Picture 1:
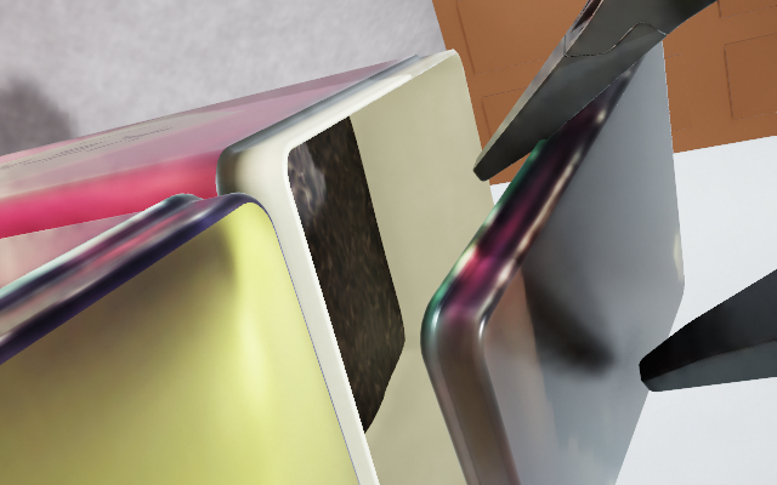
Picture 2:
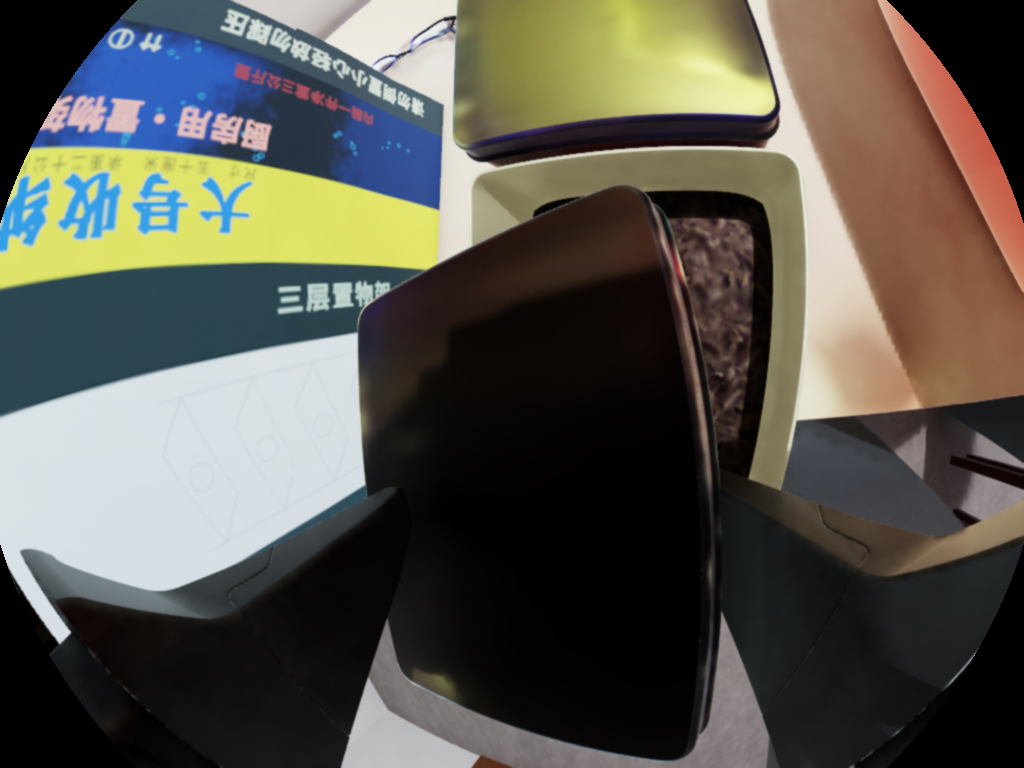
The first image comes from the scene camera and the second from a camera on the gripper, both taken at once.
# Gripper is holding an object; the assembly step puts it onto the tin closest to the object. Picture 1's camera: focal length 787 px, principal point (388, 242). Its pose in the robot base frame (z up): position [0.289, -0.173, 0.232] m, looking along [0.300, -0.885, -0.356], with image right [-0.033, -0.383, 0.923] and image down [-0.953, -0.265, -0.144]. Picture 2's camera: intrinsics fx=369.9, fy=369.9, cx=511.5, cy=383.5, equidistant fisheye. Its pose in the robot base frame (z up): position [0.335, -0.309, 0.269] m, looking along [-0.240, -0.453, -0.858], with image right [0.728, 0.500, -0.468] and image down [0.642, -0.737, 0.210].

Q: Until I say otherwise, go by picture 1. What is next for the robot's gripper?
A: Swing the object's rear end 13° up in the image and 12° away from the camera, pivoting on its leading end. Turn it 16° clockwise, as seen from its rear end. Move the object 9.3 mm up in the image and 30.7 mm towards the camera. Then push it straight on.

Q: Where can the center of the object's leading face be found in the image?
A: (571, 299)

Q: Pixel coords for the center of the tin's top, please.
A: (445, 276)

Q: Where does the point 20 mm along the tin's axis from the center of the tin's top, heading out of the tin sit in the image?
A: (532, 264)

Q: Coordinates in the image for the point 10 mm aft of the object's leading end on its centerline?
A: (611, 304)

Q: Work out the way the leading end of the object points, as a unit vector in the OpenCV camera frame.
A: [-0.84, -0.07, 0.54]

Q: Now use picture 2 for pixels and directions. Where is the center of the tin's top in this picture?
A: (623, 390)

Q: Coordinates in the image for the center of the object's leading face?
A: (512, 506)

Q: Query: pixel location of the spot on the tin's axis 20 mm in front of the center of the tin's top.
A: (604, 413)

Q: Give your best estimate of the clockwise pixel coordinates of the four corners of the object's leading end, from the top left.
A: (380, 311), (659, 193), (706, 738), (421, 666)

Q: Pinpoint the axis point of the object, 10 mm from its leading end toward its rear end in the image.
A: (486, 515)

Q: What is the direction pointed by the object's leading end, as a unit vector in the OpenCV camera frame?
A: [0.57, 0.07, 0.82]

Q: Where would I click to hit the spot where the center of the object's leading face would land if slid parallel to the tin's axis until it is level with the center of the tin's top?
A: (549, 468)

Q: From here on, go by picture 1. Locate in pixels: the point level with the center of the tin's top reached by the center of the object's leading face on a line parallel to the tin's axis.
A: (484, 309)

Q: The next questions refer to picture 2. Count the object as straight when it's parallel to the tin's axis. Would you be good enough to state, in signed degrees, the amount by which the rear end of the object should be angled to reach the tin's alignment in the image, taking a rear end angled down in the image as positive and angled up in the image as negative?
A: +15°

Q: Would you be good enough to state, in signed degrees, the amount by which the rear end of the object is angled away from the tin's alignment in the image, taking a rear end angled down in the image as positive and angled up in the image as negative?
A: -15°
